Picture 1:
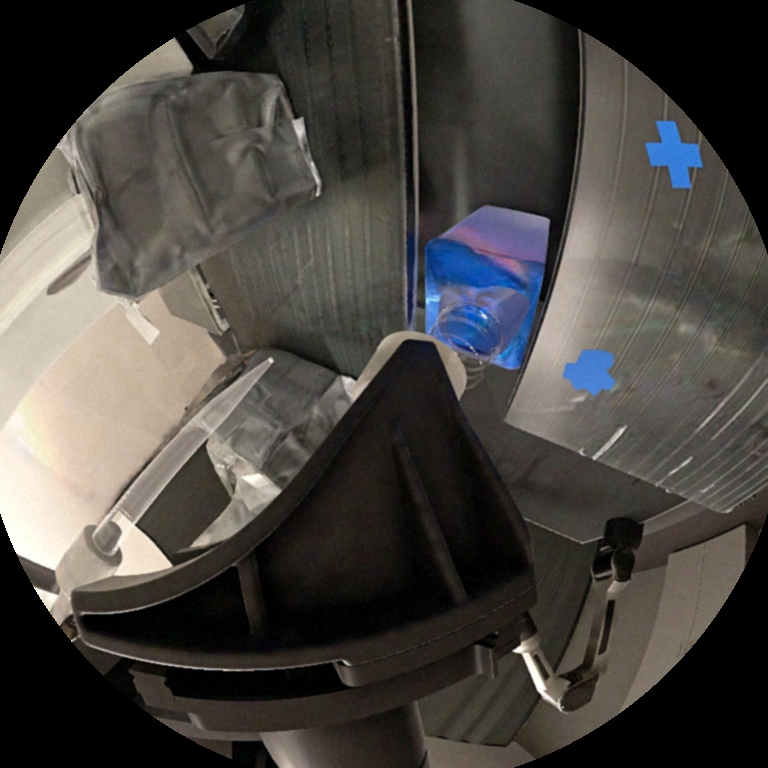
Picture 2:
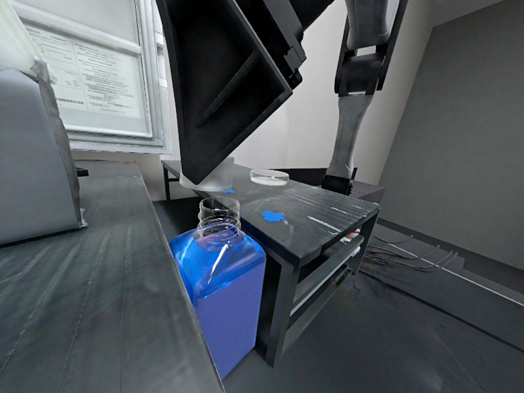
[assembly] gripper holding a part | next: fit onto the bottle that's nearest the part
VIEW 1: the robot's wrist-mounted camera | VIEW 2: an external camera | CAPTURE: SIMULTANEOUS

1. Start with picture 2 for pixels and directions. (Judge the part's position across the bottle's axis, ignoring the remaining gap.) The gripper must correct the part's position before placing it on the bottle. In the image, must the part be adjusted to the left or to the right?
To the right

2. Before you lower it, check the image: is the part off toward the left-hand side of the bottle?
Yes

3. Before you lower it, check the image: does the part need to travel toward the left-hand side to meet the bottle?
No

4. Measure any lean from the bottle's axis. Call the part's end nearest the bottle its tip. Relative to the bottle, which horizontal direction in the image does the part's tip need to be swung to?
Right
